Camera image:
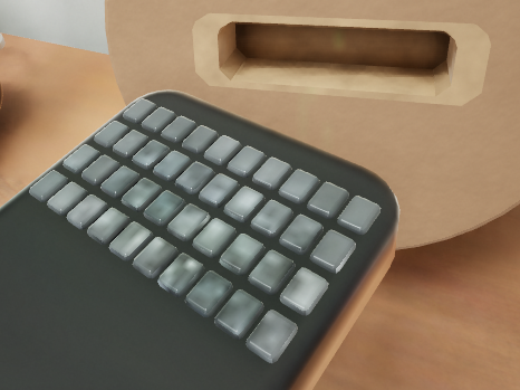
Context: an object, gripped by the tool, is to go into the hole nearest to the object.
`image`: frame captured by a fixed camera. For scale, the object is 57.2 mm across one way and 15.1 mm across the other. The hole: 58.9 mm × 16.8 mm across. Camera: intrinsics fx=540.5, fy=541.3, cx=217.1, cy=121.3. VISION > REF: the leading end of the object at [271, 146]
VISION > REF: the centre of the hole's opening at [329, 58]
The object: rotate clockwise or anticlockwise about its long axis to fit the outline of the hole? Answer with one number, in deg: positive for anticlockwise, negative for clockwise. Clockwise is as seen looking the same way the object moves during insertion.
2
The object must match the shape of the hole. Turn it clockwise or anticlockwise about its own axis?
anticlockwise
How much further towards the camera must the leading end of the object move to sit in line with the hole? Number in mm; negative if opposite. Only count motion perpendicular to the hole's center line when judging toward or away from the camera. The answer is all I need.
2.7
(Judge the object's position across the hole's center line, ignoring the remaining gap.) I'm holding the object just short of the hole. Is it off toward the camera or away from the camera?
It's off away from the camera.
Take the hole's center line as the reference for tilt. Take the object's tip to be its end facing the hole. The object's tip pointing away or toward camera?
toward
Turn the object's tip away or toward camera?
away
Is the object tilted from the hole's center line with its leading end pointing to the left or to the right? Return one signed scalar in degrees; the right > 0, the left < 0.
18
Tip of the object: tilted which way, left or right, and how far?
18° to the right
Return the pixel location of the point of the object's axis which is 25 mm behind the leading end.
[184, 237]
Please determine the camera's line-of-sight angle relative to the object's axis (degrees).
56°
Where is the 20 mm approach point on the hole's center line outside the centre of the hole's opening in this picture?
[318, 90]
